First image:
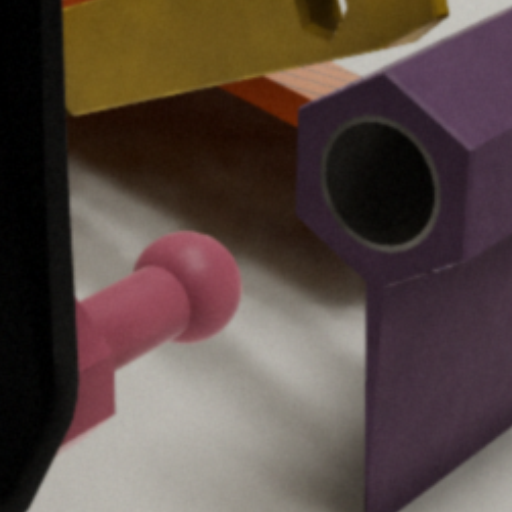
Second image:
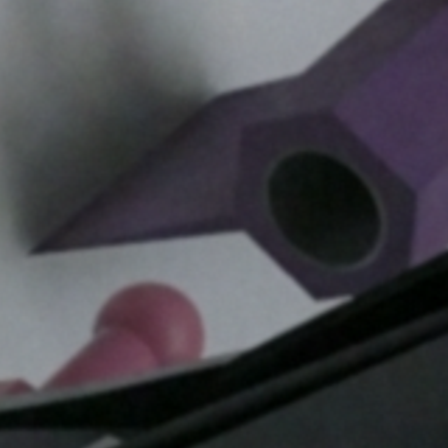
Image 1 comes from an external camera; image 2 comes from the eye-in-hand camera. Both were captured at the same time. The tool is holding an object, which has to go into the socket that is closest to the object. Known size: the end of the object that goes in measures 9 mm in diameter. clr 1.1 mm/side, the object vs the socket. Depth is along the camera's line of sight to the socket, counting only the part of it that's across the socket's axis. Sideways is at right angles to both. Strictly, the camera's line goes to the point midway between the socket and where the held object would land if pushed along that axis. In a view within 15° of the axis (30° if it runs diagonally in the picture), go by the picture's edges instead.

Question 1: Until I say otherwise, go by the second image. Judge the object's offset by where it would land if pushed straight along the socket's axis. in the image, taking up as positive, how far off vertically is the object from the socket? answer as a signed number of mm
+2.4 mm

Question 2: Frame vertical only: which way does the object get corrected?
Toward the bottom

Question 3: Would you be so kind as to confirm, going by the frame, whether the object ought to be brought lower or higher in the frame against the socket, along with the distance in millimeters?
Lower, 2.4 mm
